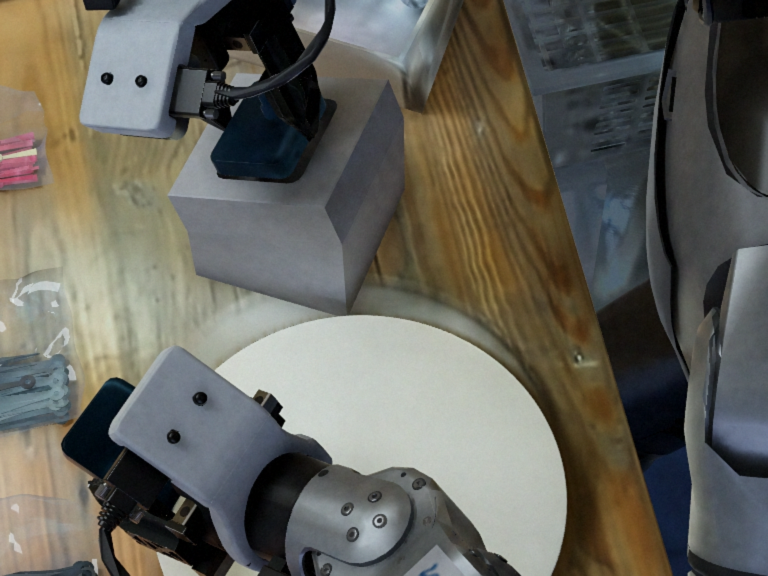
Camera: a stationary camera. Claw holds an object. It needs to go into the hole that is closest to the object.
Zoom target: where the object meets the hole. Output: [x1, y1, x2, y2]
[150, 0, 360, 210]
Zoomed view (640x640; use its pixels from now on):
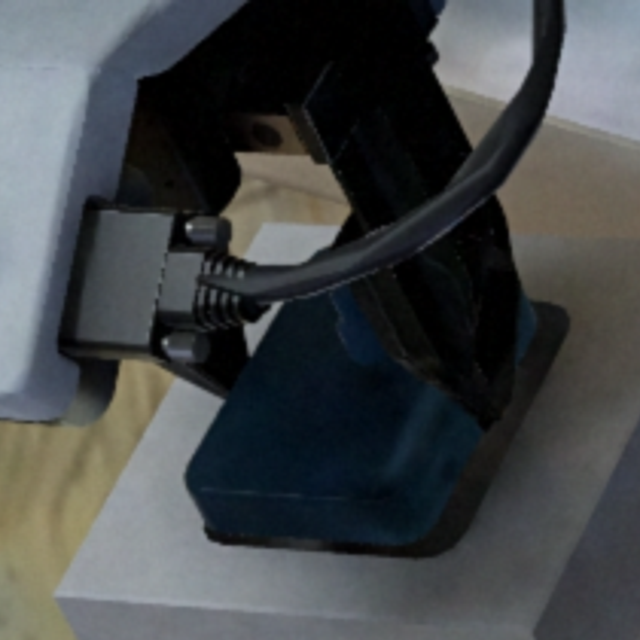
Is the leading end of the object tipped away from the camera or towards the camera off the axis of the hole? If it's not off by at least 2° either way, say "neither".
neither
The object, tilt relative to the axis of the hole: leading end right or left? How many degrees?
right, 1°
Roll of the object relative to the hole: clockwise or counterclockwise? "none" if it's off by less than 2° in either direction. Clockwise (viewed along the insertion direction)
none
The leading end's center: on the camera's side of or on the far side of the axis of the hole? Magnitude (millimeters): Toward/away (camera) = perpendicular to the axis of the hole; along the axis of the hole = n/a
camera's side, 1 mm
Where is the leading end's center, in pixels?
(376, 412)
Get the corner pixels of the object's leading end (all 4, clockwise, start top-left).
(330, 284), (556, 294), (424, 549), (194, 533)
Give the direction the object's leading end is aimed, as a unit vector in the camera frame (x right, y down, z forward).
[0.32, 0.63, 0.71]
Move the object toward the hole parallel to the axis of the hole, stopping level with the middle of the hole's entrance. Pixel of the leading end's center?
(381, 422)
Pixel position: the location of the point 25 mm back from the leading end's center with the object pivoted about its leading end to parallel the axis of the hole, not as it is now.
(326, 308)
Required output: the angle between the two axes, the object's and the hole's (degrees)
1°
